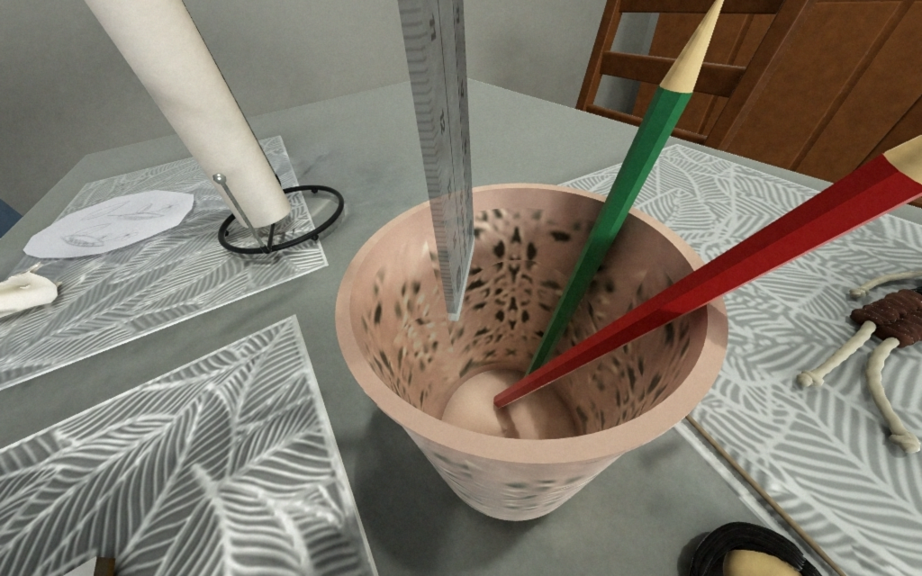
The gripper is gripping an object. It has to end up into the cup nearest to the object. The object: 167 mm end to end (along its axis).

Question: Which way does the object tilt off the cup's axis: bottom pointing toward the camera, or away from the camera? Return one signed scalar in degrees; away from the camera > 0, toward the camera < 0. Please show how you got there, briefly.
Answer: Bottom at (463, 279)
30 mm back along its center line: (453, 160)
If it were straight, that would be at (449, 160)
The difference has a component of 0.0 px away from the camera
At about 2.34 px/mm, that's 0.0 / 2.34 = 0.0 mm
Its top leans asin(0.0 / 30) = 0° that way
Answer: 0
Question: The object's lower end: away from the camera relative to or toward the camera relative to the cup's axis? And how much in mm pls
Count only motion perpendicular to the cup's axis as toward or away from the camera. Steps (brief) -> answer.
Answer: Bottom at (463, 279), cup at (513, 267)
Gap along the axis ≈ 1.7 mm
Pushed straight in, it lands at (464, 284)
Its miss has a component of 15.4 px toward the camera
Scale that way ≈ 2.64 px/mm
Offset = 15.4 / 2.64 = 5.8 mm
Answer: toward, 5.8 mm
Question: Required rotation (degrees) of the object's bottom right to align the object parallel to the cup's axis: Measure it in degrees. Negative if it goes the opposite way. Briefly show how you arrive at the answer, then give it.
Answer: Bottom at (463, 279)
30 mm back along its center line: (453, 160)
If it were straight, that would be at (449, 160)
The difference has a component of 3.8 px right
At about 5.49 px/mm, that's 3.8 / 5.49 = 0.7 mm
Its top leans asin(0.7 / 30) = 1° that way, so its bottom points left
Answer: 1
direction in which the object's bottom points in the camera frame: [0.07, 0.70, 0.71]
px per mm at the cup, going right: 3.8
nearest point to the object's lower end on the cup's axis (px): (513, 262)
